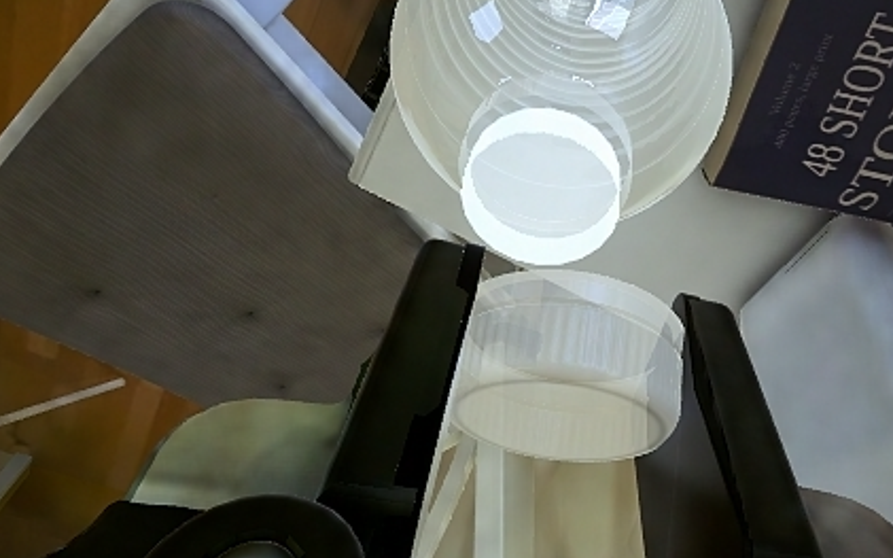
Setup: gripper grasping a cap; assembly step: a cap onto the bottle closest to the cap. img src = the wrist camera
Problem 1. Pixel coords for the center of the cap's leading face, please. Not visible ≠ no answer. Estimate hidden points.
[569, 335]
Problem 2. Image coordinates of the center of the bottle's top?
[540, 204]
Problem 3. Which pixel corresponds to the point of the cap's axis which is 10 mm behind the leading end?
[560, 413]
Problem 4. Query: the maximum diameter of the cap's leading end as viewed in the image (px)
232 px
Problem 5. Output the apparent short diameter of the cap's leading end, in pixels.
114 px
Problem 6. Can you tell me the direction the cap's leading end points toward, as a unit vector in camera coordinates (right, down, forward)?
[0.08, -0.83, 0.54]
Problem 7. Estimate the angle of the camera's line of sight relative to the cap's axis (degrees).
61 deg
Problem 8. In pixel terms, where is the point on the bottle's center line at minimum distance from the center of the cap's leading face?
[524, 297]
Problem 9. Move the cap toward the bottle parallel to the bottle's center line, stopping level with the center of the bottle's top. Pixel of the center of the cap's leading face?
[577, 241]
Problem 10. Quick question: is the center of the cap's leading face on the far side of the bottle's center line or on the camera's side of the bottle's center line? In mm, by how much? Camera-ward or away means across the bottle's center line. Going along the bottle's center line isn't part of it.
far side, 5 mm
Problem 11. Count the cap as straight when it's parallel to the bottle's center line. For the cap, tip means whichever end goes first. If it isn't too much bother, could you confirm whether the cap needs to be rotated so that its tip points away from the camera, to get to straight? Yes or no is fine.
Yes
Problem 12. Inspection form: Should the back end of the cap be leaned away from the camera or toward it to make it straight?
The back end should be leaned 15° toward the camera.
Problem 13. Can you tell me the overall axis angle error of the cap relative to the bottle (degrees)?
15 deg
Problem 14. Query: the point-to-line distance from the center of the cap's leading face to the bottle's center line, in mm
8 mm
